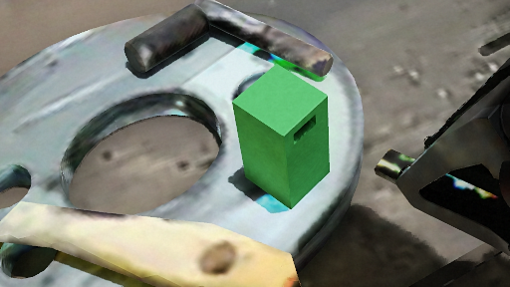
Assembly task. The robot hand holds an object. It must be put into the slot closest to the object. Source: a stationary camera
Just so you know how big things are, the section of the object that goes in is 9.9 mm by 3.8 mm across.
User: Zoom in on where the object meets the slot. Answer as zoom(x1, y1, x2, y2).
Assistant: zoom(250, 40, 420, 210)
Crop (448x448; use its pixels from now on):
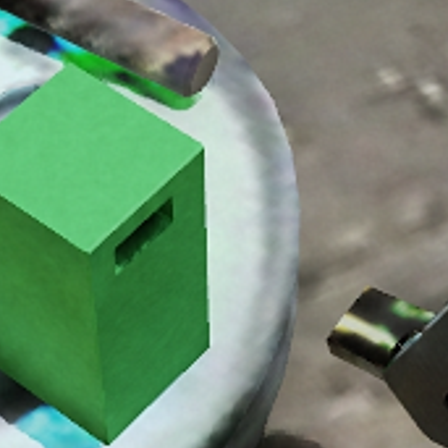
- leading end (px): x=348, y=319
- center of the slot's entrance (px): x=144, y=235
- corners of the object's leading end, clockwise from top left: x=367, y=283, x=372, y=300, x=330, y=354, x=324, y=338
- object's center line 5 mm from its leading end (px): x=381, y=334
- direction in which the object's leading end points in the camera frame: [-0.72, -0.37, 0.58]
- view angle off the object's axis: 63.4°
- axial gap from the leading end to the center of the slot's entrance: 30.6 mm
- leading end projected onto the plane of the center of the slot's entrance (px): x=166, y=202
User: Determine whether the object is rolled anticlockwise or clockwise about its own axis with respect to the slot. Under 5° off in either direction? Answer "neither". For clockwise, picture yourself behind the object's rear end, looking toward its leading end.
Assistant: anticlockwise
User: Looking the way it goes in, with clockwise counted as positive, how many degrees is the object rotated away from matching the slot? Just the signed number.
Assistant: -8.3
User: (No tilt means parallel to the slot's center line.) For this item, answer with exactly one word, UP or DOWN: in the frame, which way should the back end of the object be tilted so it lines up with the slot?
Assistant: DOWN
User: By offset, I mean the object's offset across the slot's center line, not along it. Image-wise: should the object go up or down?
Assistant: Down
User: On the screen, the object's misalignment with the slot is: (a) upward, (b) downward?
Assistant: (a) upward
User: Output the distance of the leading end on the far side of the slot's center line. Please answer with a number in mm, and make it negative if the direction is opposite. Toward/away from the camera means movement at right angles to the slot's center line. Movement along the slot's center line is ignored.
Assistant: +0.3
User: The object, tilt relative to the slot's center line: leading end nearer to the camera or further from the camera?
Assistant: further
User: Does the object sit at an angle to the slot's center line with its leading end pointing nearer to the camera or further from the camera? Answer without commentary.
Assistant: further
